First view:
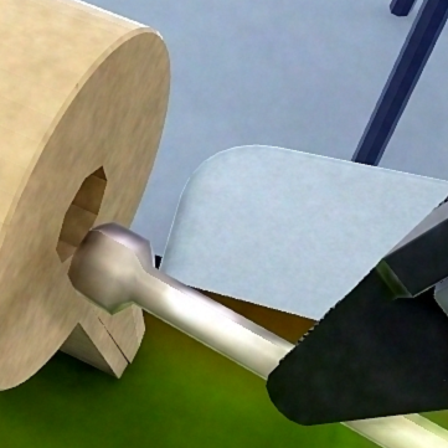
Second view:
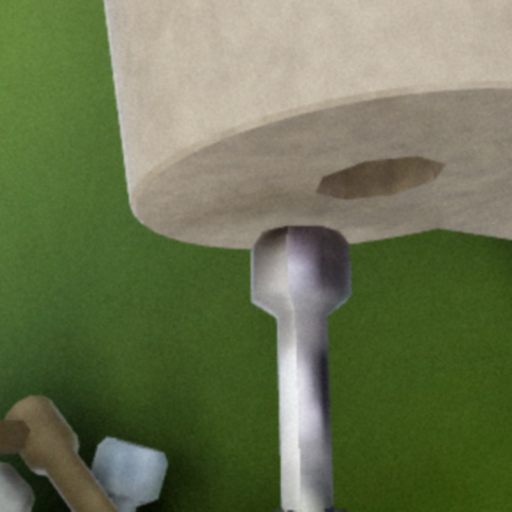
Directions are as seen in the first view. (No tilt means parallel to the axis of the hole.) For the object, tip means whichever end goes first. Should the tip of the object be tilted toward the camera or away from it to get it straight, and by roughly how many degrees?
Toward the camera, 5°
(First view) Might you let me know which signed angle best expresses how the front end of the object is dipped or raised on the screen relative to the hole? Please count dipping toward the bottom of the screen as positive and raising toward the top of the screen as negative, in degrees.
-5°
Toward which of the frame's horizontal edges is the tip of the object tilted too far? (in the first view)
Toward the top edge
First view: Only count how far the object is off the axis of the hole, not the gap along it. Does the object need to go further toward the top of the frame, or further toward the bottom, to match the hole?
Further toward the top
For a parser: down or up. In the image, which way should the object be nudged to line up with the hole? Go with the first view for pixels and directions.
up
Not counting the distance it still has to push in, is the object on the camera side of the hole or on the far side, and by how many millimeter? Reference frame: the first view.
On the camera side, 9.0 mm.
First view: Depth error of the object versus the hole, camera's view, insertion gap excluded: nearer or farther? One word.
nearer
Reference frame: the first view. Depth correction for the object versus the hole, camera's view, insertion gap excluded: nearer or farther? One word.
farther
